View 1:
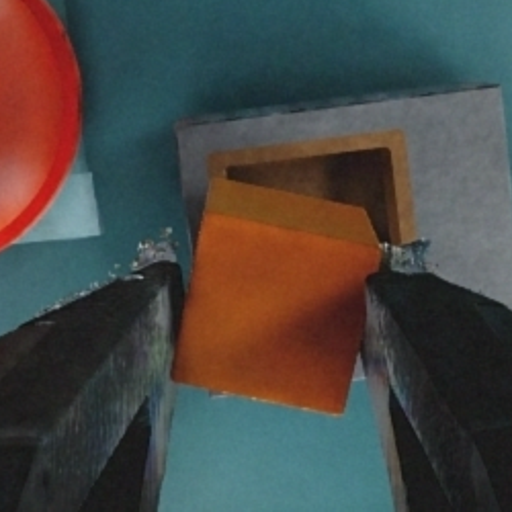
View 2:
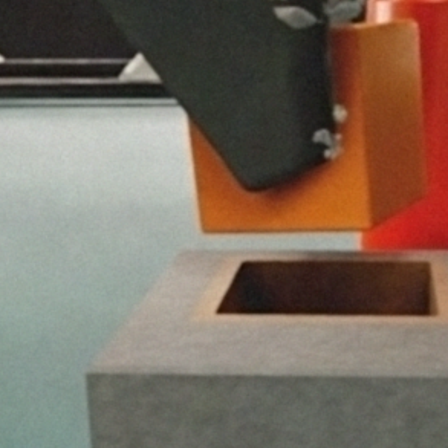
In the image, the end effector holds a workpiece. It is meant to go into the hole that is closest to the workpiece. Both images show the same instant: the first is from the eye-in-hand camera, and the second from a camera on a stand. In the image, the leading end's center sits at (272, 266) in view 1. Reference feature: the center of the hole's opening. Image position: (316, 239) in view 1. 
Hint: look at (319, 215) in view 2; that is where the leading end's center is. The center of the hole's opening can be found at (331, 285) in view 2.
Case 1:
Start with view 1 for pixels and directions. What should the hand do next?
Tilt the workpiece's rear end 5° toward the top of the picture, pivoting on its leading end. Twist it 19° anticlockwise, as seen from its rear end. Move the workpiece 8 mm to the right and 3 mm toward the top of the picture. Then push it straight in.

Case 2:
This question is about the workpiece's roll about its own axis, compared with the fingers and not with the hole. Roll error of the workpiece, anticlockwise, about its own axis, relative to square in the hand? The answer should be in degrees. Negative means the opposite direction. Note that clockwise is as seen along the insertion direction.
-15
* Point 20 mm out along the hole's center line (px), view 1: (326, 261)
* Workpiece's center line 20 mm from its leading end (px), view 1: (274, 305)
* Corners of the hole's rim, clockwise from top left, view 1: (223, 167), (390, 146), (409, 310), (244, 331)
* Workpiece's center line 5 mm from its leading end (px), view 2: (315, 179)
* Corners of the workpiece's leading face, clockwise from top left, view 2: (198, 235), (276, 201), (430, 197), (372, 232)
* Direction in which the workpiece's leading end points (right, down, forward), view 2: [0.10, 0.96, 0.27]
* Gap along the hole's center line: 8 mm
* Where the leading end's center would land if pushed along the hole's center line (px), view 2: (319, 270)
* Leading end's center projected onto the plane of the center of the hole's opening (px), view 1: (270, 257)

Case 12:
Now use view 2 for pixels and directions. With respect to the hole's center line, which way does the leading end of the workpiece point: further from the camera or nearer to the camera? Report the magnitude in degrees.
Nearer, 2°
